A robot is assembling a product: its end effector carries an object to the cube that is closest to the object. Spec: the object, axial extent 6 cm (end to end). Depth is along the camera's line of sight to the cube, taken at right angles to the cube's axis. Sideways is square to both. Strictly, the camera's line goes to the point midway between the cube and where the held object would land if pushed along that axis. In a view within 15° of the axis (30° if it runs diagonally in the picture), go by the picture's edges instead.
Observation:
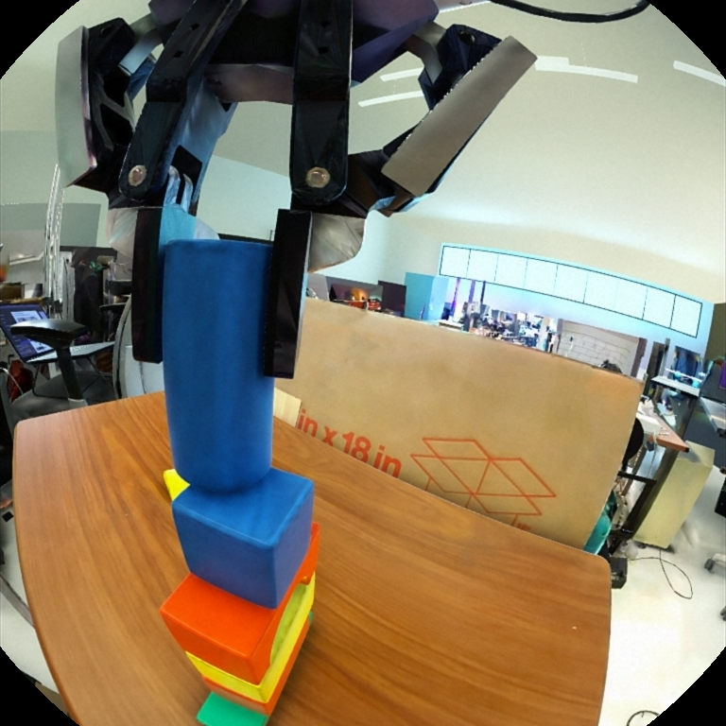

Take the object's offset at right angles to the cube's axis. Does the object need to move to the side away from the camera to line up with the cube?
No
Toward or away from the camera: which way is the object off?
Away from the camera
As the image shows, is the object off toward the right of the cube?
No
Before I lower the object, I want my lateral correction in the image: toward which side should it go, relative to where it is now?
The right.
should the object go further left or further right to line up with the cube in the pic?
further right
